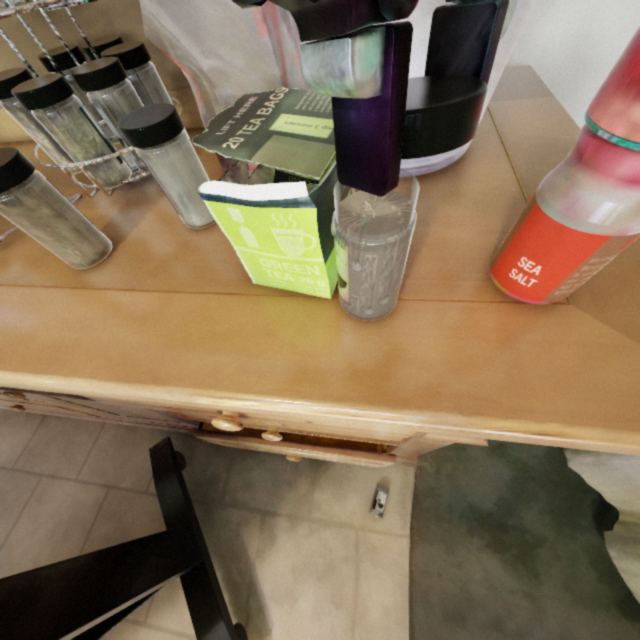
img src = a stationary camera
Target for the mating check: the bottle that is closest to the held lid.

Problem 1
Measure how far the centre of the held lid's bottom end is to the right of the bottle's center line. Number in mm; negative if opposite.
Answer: 10.5

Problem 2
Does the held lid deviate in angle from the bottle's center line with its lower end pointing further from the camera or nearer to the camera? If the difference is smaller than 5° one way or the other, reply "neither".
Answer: Nearer

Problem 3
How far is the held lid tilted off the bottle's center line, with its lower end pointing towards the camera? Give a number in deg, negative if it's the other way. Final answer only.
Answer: 8

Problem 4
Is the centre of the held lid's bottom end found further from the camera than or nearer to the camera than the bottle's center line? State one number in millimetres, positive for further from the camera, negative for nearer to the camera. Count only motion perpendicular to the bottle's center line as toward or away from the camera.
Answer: -7.0

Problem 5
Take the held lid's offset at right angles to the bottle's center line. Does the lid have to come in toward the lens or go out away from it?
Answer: out

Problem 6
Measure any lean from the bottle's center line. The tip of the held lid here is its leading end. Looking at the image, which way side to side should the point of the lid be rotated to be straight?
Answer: Left

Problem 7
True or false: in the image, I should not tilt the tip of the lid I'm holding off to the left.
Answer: False
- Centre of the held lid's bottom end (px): [407, 135]
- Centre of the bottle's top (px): [373, 209]
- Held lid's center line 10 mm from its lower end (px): [411, 100]
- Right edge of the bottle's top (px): [412, 210]
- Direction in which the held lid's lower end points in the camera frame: [0.13, 0.63, 0.76]
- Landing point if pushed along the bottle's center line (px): [394, 219]
